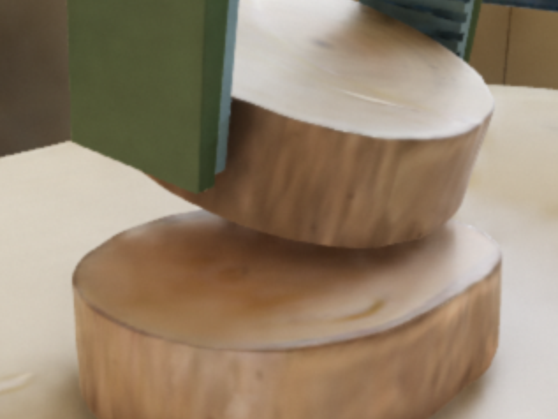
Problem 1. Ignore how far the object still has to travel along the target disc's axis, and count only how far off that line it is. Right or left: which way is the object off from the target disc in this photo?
It's off to the left.
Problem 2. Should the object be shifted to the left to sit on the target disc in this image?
No
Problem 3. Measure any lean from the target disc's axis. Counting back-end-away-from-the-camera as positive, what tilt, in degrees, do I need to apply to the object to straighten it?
11 degrees
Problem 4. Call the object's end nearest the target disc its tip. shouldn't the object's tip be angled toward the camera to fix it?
yes
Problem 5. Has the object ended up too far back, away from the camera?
Yes
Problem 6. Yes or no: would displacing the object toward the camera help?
Yes
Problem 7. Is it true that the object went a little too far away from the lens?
Yes
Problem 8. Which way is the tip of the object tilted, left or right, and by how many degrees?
Left, 15 degrees
